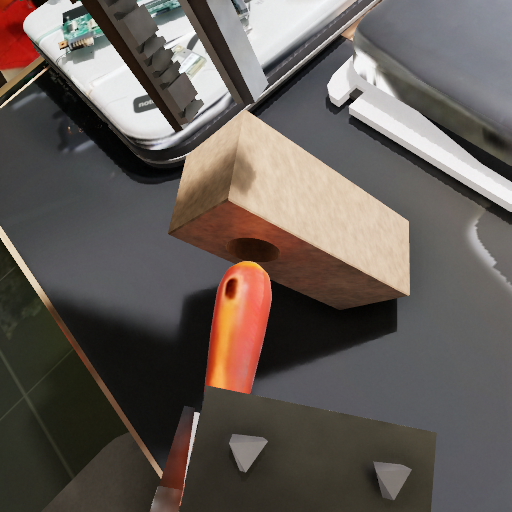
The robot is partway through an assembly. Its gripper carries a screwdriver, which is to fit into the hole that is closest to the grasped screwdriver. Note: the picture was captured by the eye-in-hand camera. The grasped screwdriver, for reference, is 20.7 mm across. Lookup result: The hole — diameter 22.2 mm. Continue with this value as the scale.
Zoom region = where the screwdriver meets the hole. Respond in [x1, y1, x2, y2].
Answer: [140, 200, 360, 420]
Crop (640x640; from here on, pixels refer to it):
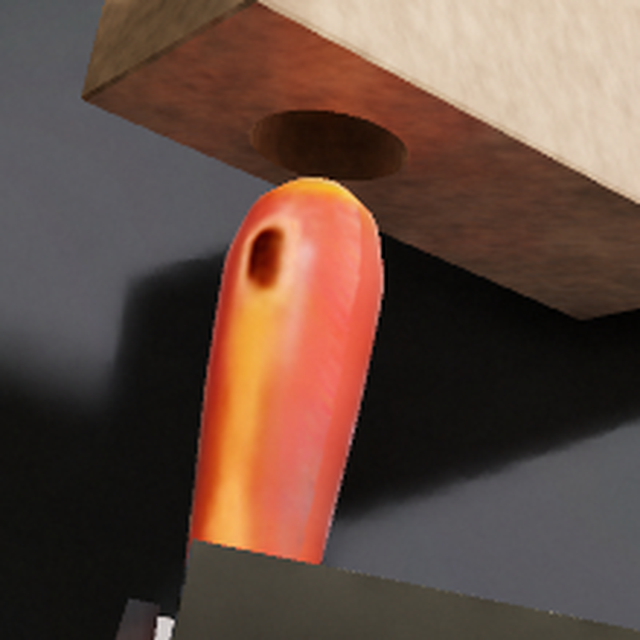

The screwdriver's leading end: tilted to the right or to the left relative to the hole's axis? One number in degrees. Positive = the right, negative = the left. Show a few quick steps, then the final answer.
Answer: Leading end at (319, 189)
30 mm back along its center line: (280, 408)
If it were straight, that would be at (286, 409)
The difference has a component of 6.2 px to the left
At about 8.06 px/mm, that's 6.2 / 8.06 = 0.8 mm
Its back end leans asin(0.8 / 30) = 2° that way, so its leading end points to the right
Final answer: 2

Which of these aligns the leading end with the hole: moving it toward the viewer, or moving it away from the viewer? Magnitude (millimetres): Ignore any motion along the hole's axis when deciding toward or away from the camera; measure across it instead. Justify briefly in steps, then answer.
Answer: Leading end at (319, 189), hole at (328, 147)
Gap along the axis ≈ 8.3 mm
Pushed straight in, it lands at (327, 133)
Its miss has a component of 13.3 px toward the viewer
Scale that way ≈ 3.12 px/mm
Offset = 13.3 / 3.12 = 4.3 mm
Final answer: away, 4.3 mm

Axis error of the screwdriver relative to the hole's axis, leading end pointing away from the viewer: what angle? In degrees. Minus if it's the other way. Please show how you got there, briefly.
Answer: If it were straight, the screwdriver would be seen about 67° from end-on
It's seen about 67° from end-on
Its back end leans 67 - 67 = 0°
Final answer: 0

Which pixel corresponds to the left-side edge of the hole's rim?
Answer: (249, 135)

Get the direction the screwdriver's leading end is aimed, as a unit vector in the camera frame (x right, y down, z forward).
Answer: [0.16, -0.90, 0.41]

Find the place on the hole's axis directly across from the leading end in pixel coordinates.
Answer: (320, 202)
